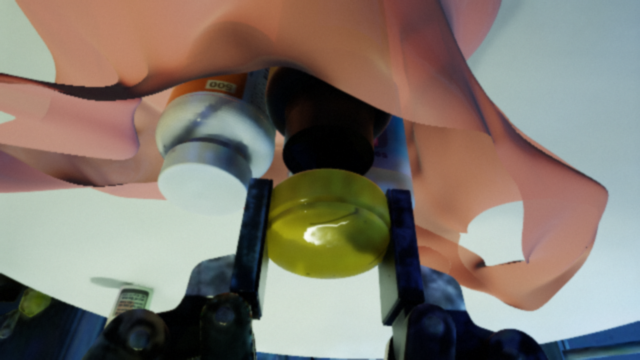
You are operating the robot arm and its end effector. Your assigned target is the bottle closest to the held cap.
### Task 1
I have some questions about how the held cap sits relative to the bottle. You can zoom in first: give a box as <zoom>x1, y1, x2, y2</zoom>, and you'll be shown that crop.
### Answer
<zoom>240, 70, 460, 290</zoom>
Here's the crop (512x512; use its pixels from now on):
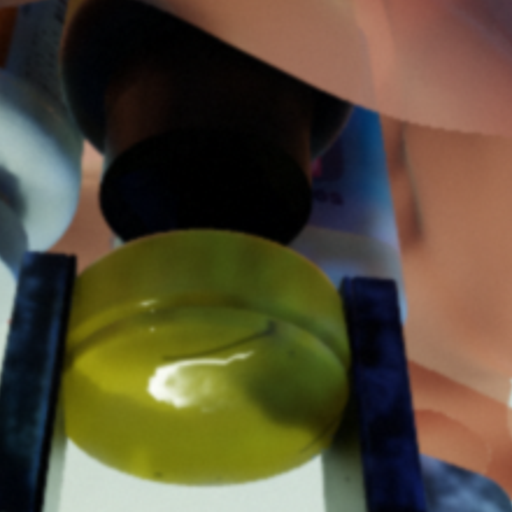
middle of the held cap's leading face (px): (202, 328)
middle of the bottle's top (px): (205, 204)
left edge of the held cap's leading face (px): (62, 325)
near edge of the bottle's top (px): (207, 126)
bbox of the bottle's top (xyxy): [99, 127, 312, 268]
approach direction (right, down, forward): [0.04, -0.79, 0.61]
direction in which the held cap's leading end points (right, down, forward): [0.02, -0.73, 0.68]
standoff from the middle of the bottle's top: 17.3 mm
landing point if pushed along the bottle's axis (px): (205, 233)
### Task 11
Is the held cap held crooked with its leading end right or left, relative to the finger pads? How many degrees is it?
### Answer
0°
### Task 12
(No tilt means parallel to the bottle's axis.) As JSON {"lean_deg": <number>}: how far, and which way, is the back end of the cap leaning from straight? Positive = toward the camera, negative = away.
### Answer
{"lean_deg": 5}
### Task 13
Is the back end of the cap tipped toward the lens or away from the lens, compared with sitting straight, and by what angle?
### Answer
Toward the lens, 5°
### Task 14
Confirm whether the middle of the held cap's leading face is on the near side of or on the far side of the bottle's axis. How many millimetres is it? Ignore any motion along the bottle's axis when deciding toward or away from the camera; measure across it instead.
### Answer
far side, 6.8 mm
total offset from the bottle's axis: 6.8 mm
